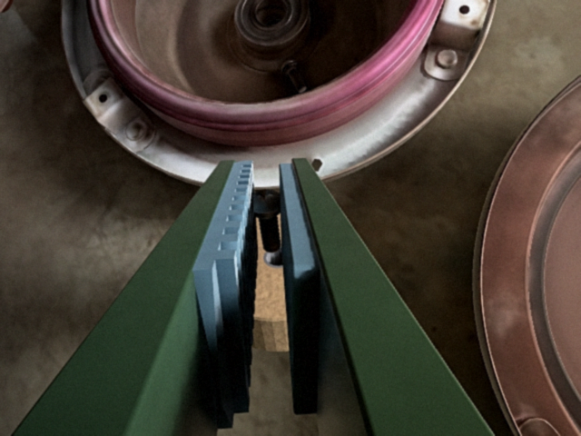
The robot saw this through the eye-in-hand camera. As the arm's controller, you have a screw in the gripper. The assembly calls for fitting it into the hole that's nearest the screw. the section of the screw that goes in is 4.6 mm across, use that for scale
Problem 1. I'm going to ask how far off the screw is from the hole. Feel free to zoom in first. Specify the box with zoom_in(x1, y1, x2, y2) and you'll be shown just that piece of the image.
zoom_in(180, 160, 380, 360)
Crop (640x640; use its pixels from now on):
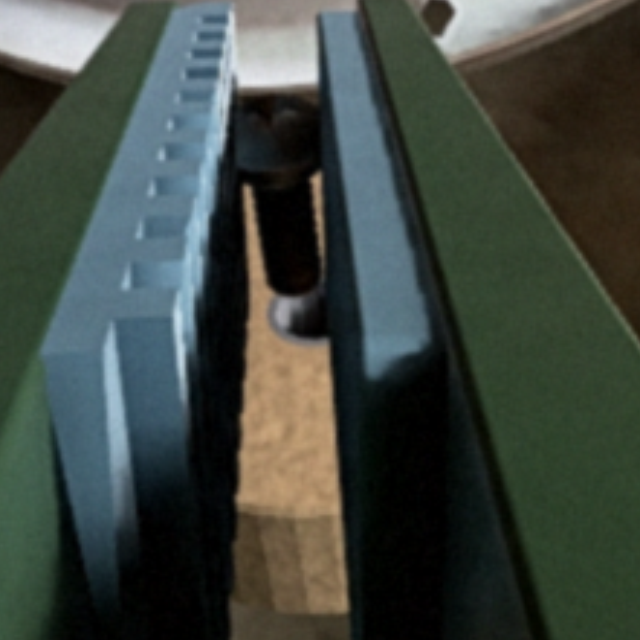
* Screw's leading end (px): (295, 279)
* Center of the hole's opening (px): (317, 309)
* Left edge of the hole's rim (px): (275, 315)
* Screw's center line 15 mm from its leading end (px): (272, 123)
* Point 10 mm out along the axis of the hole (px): (307, 225)
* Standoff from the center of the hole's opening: 11.0 mm
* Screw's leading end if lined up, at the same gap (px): (306, 215)
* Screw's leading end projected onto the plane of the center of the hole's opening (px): (307, 376)

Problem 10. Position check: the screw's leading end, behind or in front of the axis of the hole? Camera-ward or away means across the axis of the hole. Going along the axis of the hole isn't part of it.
In front
